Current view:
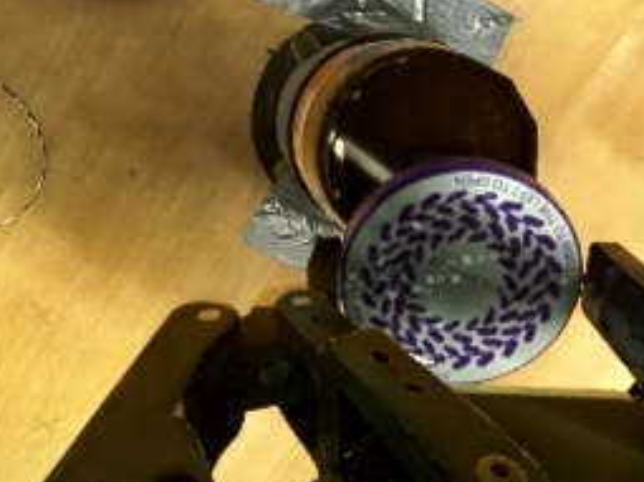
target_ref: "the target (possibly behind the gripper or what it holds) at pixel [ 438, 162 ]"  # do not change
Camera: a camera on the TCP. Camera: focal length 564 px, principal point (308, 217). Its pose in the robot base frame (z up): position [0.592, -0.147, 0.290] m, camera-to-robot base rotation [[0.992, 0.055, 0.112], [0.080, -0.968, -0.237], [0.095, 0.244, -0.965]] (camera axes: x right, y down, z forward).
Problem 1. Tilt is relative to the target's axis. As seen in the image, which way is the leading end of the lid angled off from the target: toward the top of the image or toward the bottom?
top

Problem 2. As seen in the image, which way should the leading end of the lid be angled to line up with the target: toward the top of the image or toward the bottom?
bottom

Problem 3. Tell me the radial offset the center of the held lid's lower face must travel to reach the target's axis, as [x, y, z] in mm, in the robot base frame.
[-6.1, 29.4, 0.0]

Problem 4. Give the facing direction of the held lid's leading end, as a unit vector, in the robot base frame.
[0.16, 0.09, -0.98]

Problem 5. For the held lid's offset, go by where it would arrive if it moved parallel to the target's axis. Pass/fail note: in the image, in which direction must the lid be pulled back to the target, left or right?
Left

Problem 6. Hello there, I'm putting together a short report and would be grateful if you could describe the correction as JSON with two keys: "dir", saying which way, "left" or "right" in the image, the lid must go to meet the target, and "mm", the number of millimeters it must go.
{"dir": "left", "mm": 3.7}

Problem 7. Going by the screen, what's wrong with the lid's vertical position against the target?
It's low

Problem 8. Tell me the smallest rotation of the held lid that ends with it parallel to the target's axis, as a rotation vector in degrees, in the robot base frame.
[-5, 9, 0]

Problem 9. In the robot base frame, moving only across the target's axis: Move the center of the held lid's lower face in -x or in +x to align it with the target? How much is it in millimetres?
-x, 6.1 mm

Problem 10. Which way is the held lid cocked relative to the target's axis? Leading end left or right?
right

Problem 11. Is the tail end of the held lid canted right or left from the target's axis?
left

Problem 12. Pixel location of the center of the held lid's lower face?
(453, 270)

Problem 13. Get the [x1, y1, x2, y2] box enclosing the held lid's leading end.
[337, 155, 574, 370]

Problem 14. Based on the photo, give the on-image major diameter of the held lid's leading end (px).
239 px

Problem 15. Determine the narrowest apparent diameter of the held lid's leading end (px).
213 px

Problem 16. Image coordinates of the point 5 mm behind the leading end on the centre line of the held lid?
(457, 277)

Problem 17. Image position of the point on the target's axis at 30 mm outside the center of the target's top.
(479, 182)

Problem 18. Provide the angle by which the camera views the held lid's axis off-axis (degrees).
25.7 degrees

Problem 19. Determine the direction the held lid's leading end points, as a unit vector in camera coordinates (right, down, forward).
[0.07, -0.31, 0.95]

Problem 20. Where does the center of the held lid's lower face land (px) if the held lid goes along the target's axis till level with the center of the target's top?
(445, 261)
